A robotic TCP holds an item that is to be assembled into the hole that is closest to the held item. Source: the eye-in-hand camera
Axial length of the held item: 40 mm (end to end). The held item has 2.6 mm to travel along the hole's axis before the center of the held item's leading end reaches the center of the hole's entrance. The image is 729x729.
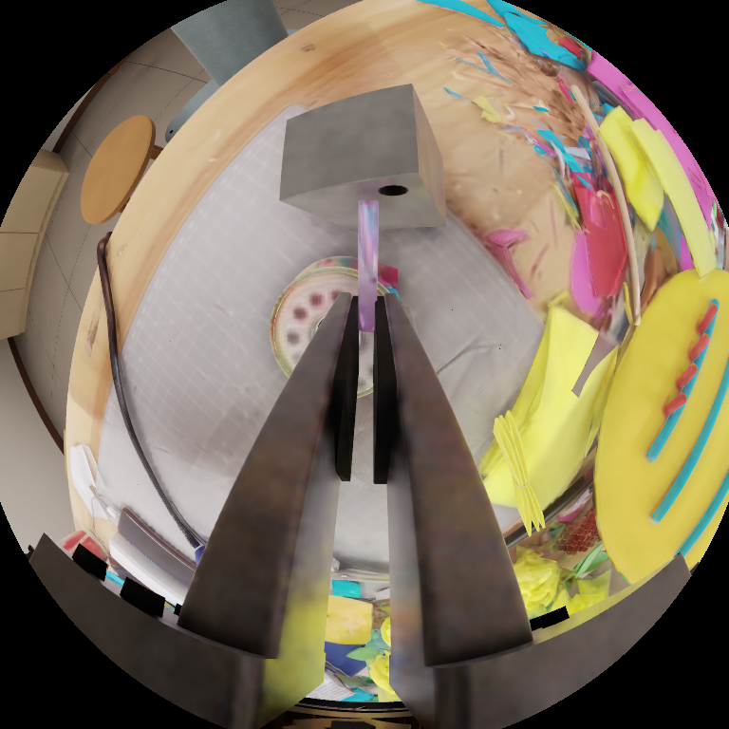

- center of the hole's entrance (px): [393, 190]
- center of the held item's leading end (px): [368, 200]
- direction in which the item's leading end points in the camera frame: [0.01, -0.88, -0.47]
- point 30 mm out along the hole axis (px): [393, 291]
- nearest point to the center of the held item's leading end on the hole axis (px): [393, 198]
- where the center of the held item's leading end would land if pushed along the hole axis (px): [368, 193]

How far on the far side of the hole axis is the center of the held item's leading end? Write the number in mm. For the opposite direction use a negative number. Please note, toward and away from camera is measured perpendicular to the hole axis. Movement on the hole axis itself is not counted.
+1.9

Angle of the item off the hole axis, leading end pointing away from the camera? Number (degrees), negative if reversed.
-14

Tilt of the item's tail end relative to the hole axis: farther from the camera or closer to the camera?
farther

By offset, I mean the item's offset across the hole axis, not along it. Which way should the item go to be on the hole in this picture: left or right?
right

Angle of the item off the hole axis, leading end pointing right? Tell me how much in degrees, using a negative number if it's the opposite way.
+1

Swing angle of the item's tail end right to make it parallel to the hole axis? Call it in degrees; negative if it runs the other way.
+1
